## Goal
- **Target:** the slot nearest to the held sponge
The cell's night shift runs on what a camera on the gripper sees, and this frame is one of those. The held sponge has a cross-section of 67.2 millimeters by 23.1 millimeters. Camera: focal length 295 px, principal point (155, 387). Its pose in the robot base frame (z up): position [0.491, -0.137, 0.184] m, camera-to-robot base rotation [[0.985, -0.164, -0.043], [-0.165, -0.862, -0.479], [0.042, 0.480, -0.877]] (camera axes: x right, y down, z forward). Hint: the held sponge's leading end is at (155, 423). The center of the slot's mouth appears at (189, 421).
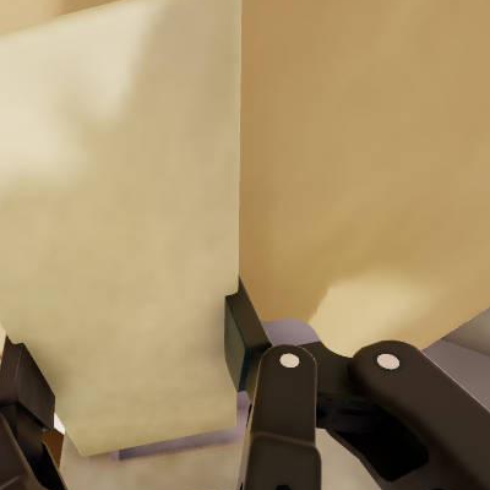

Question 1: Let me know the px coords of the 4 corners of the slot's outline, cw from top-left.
(111, 410), (259, 385), (282, 434), (110, 462)
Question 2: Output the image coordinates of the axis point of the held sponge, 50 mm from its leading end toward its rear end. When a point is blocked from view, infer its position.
(129, 328)
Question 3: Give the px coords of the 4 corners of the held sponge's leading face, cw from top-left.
(85, 418), (222, 390), (237, 428), (81, 458)
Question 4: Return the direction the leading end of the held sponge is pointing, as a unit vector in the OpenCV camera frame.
[0.18, 0.72, 0.67]
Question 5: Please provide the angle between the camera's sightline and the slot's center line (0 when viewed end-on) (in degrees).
37°
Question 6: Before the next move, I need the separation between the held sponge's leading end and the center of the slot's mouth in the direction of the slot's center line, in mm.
2.0 mm
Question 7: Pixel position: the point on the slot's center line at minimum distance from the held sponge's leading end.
(189, 418)
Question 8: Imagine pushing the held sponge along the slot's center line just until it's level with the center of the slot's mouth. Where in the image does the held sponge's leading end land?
(156, 425)
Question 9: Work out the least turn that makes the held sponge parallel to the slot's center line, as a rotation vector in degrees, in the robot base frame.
[3, 0, -1]
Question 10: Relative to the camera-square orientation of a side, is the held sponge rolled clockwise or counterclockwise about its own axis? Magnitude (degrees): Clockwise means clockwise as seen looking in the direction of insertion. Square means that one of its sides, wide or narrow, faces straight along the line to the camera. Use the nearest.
clockwise, 6°
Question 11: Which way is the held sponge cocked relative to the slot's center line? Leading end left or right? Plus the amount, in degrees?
right, 2°
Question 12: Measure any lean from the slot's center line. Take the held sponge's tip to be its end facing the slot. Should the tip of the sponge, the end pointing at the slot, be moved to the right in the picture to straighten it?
No
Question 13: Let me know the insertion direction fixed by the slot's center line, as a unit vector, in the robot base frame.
[0.00, -0.96, -0.29]
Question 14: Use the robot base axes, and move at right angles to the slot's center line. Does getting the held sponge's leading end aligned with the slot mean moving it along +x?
yes
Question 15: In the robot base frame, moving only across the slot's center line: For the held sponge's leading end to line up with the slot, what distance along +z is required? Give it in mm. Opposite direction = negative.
0.6
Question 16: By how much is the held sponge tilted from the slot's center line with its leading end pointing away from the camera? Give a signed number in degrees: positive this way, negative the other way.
-3
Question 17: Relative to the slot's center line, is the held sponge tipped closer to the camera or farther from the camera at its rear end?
farther
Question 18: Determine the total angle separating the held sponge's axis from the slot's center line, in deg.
4°
